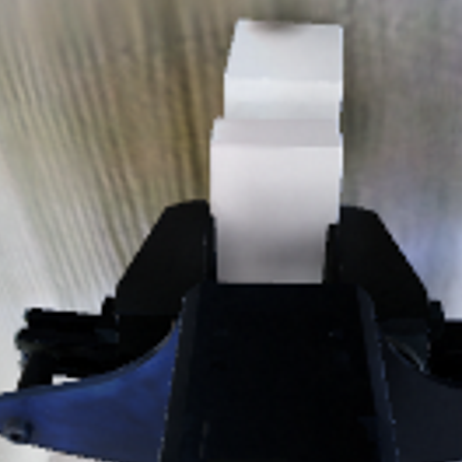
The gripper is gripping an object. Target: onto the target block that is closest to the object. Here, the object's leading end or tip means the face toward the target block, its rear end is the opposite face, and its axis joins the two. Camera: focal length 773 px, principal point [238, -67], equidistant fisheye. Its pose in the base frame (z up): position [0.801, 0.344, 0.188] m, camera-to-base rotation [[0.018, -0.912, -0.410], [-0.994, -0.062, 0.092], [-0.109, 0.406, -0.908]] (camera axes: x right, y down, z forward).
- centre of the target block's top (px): [278, 170]
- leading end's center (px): [272, 222]
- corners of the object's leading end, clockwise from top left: [214, 116], [337, 118], [323, 311], [215, 309]
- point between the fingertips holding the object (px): [272, 239]
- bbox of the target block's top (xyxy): [223, 77, 343, 247]
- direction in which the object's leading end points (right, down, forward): [0.04, -0.21, 0.98]
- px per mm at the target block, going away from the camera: 2.7
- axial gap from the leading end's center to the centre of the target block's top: 19.8 mm
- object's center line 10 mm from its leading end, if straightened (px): [269, 250]
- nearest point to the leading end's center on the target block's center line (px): [273, 221]
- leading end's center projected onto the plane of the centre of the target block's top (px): [278, 170]
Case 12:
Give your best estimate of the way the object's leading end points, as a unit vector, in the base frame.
[-0.21, 0.06, -0.98]
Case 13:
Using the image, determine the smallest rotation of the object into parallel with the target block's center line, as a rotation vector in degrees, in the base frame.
[-4, -12, 0]
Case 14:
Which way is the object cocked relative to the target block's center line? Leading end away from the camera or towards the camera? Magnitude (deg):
12° away
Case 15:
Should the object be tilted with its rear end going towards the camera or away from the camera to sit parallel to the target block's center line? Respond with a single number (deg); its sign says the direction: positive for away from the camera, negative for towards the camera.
12
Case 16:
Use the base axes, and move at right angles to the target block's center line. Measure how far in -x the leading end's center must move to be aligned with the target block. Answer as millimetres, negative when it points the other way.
-0.2
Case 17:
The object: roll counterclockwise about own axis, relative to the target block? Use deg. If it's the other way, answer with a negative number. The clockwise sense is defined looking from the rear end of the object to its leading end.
2
